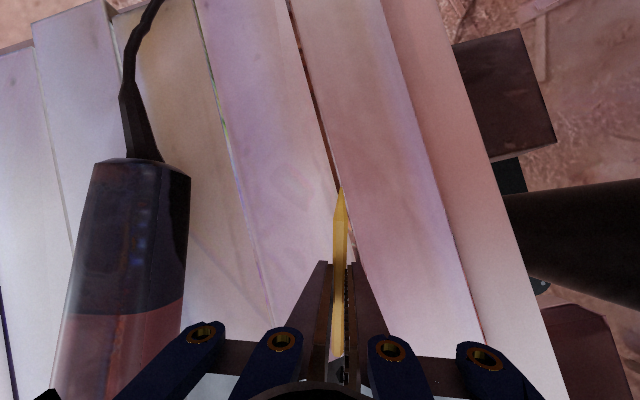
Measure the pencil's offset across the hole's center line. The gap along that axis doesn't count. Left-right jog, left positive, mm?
-4 mm
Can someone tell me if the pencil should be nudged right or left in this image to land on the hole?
It should be nudged right.
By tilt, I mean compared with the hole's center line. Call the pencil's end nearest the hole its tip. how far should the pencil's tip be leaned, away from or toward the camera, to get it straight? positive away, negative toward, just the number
+4°
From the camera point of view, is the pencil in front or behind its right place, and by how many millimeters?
Behind, 4 mm
